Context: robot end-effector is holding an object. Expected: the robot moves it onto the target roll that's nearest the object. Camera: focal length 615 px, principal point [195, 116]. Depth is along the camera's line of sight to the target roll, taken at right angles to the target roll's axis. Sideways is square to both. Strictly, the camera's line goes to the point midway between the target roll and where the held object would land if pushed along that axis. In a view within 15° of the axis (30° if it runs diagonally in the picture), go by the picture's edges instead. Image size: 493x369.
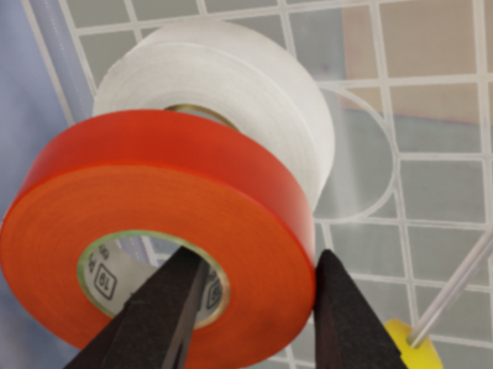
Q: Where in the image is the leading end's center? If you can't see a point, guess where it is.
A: [166, 226]
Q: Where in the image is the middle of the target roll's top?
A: [198, 157]
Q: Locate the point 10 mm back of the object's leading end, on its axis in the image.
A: [159, 256]
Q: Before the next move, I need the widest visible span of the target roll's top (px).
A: 250 px
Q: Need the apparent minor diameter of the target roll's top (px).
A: 187 px
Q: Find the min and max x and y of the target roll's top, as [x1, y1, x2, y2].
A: [91, 41, 321, 255]
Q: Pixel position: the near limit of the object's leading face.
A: [236, 128]
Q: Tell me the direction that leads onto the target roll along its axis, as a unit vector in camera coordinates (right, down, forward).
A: [0.40, -0.48, 0.78]
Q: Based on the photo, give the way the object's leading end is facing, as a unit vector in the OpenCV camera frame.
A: [0.14, -0.58, 0.80]
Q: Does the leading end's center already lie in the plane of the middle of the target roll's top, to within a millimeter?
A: No
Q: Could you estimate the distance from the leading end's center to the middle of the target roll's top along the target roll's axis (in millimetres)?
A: 30 mm
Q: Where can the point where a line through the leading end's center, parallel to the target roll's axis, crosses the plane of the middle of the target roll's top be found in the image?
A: [211, 162]
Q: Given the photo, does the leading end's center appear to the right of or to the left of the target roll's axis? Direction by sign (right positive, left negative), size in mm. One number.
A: +4
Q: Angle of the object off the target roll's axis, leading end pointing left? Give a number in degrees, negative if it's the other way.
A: +16
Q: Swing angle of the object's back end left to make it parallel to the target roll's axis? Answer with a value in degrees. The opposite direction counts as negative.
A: +16
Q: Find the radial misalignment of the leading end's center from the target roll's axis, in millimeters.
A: 4 mm
